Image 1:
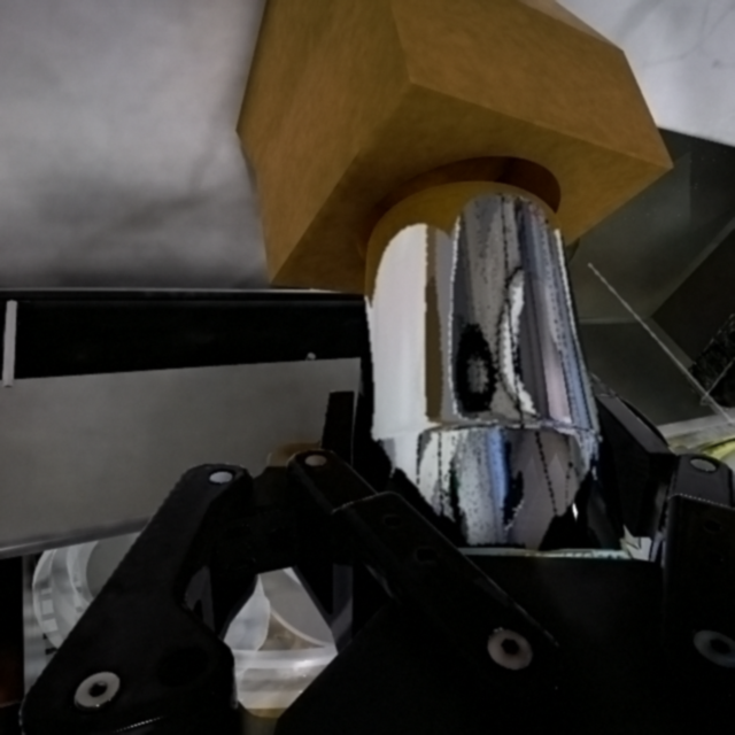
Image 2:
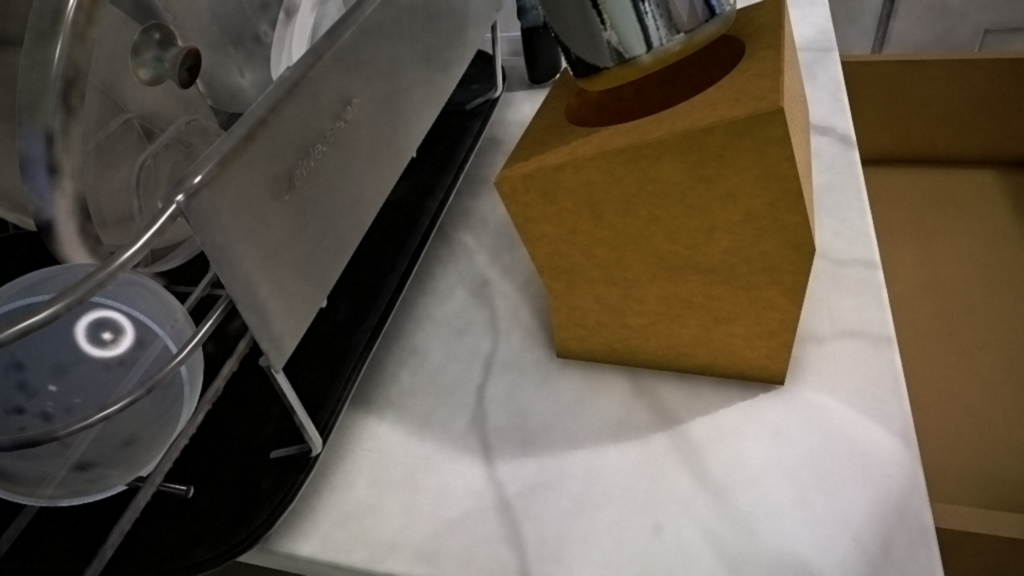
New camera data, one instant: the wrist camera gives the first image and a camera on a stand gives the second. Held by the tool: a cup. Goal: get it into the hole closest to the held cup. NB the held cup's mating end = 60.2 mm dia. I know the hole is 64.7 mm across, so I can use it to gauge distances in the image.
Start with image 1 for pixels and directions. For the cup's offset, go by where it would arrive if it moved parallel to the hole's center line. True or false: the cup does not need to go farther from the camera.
False
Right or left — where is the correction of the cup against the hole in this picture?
Left
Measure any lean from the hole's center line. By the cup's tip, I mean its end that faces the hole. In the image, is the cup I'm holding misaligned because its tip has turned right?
Yes
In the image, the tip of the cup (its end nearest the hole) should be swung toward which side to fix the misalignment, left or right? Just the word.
left
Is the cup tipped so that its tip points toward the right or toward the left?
Its tip points toward the right.
